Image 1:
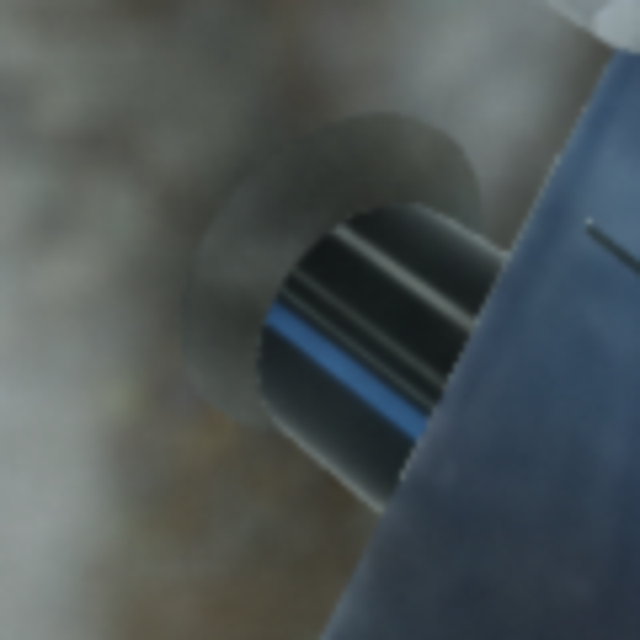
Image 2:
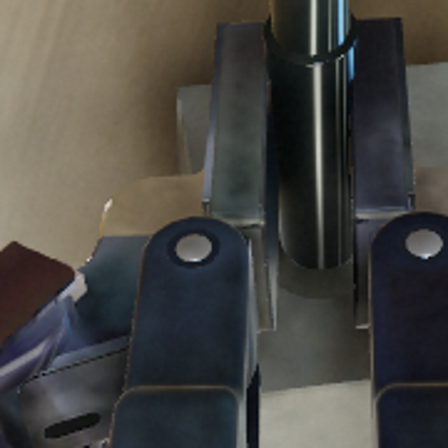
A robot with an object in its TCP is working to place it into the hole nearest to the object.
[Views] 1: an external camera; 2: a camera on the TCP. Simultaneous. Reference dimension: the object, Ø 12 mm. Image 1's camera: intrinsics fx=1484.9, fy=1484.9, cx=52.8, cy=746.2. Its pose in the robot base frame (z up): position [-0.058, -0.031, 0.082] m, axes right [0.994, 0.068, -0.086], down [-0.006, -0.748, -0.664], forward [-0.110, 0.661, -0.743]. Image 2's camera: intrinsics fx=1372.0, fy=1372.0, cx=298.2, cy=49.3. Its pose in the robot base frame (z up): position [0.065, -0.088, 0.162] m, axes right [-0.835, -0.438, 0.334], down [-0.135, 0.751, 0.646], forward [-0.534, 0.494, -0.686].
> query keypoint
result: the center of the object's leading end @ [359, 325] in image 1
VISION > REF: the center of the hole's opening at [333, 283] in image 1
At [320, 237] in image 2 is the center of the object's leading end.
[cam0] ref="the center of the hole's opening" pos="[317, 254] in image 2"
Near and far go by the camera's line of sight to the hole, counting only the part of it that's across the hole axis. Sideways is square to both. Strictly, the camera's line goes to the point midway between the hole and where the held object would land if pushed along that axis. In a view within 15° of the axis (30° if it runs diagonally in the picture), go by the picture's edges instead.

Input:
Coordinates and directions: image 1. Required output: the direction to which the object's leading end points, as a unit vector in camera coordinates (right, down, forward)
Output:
[-0.45, -0.61, 0.66]
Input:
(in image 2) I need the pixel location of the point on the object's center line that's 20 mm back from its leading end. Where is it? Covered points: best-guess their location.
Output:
[316, 152]
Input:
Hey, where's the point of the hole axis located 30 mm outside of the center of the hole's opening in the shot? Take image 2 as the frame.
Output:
[328, 113]
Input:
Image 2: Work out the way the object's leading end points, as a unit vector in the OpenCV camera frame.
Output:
[0.04, 0.68, 0.73]
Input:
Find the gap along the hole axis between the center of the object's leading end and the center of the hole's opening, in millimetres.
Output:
3
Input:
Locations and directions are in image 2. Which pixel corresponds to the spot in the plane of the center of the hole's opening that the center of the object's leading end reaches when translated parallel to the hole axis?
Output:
[319, 252]
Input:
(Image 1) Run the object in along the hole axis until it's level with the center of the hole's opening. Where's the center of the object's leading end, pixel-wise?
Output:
[324, 291]
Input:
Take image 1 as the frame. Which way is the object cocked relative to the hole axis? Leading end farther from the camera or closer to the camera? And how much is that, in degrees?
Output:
2° closer
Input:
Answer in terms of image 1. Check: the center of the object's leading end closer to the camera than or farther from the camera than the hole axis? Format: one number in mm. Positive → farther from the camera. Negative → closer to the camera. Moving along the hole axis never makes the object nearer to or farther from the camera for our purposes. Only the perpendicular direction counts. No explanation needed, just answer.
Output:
0
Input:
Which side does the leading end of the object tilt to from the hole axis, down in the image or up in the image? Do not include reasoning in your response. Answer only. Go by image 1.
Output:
Down
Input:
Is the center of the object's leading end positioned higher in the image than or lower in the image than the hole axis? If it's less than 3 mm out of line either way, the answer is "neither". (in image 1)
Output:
neither
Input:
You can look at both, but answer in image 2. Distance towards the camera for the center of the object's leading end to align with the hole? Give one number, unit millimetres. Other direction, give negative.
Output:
0
